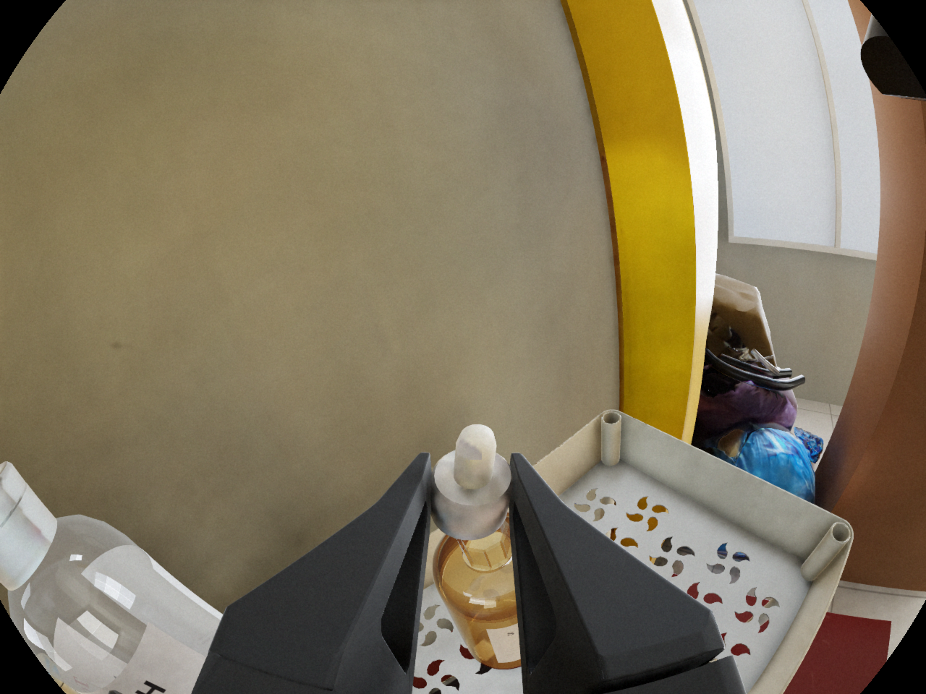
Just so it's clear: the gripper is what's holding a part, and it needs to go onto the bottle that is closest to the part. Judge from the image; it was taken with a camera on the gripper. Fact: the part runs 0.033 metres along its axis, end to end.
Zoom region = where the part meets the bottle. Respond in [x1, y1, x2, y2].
[330, 360, 570, 600]
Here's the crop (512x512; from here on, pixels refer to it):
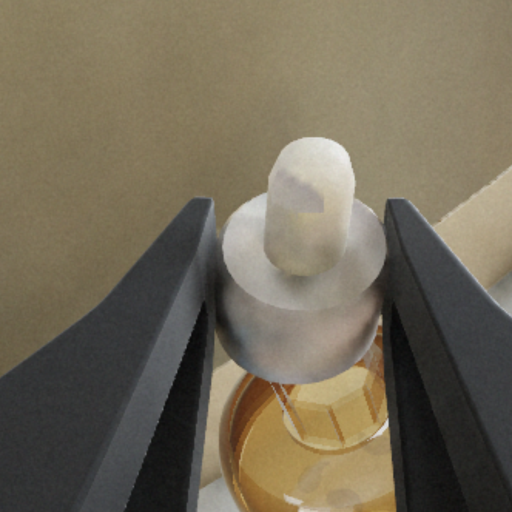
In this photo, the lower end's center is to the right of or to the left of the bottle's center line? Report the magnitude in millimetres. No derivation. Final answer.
1.5 mm left
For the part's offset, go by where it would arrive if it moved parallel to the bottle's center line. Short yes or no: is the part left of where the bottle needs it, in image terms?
Yes
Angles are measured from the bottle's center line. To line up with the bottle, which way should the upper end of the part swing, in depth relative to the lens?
Away from the lens
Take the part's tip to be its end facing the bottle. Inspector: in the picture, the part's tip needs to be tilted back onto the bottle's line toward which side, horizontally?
Right
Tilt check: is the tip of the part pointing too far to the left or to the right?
left
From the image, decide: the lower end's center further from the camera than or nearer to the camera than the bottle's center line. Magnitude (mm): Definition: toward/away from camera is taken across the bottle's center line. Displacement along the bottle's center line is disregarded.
3.8 mm nearer
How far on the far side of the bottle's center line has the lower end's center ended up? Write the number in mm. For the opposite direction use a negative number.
-3.8
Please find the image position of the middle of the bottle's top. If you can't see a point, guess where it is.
[324, 363]
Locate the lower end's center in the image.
[296, 314]
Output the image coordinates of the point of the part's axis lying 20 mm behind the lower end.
[296, 230]
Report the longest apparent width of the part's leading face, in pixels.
165
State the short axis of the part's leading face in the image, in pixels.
132
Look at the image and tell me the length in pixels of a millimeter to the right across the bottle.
5.9
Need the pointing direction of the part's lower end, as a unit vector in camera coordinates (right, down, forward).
[0.01, 0.86, 0.52]
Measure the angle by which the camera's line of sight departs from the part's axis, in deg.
34
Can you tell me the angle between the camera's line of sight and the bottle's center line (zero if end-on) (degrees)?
36
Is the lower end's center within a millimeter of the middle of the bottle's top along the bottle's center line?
no
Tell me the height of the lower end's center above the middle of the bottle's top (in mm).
19.3
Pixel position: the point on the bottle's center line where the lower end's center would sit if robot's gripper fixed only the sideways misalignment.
[299, 293]
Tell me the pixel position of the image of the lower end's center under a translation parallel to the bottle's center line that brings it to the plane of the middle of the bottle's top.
[321, 382]
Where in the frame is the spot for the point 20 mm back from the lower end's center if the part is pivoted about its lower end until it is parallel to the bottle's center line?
[264, 223]
